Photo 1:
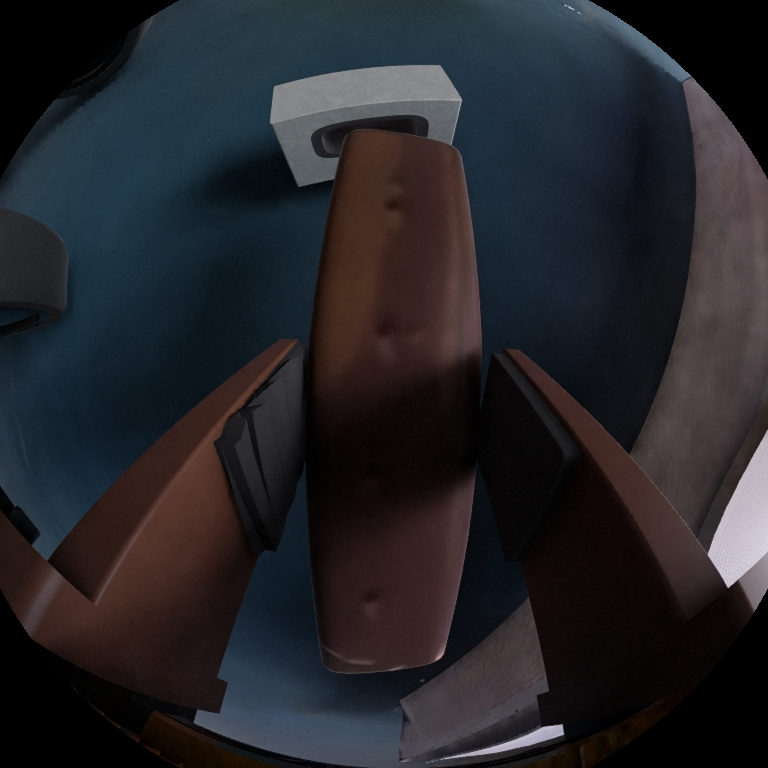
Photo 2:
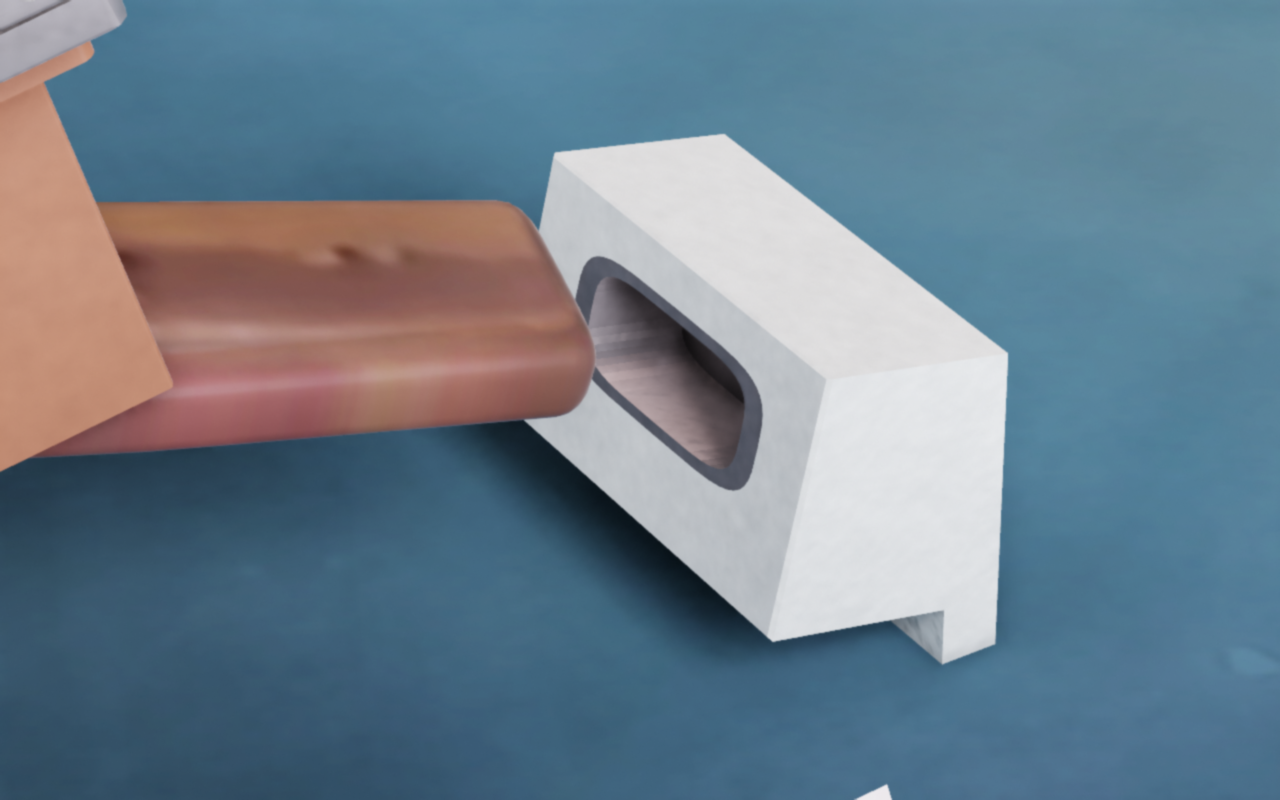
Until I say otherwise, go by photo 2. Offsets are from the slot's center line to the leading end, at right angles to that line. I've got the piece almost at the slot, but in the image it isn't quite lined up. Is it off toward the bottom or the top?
top

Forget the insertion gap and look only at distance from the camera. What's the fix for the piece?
Move it away from the camera.

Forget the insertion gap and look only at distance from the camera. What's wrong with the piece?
Too close to the camera.

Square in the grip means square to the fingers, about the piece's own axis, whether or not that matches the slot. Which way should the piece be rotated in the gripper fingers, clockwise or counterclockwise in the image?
Counterclockwise

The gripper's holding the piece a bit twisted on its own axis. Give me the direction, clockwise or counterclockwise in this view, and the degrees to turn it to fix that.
Counterclockwise, 12°

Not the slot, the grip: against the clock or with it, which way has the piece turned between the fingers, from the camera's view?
with

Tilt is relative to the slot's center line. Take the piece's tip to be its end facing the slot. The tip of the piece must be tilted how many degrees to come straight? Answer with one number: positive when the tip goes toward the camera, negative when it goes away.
-10°

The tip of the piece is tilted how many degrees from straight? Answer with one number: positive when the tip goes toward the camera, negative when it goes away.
+10°

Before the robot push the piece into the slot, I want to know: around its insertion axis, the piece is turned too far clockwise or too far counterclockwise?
Too far clockwise

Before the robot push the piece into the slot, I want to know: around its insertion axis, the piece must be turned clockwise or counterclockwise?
Counterclockwise

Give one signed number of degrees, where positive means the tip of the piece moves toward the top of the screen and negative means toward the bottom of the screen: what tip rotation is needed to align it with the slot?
5

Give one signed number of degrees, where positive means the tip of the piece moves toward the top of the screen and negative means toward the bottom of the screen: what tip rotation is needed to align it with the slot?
5

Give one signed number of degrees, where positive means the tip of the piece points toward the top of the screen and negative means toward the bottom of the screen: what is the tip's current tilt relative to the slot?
-5
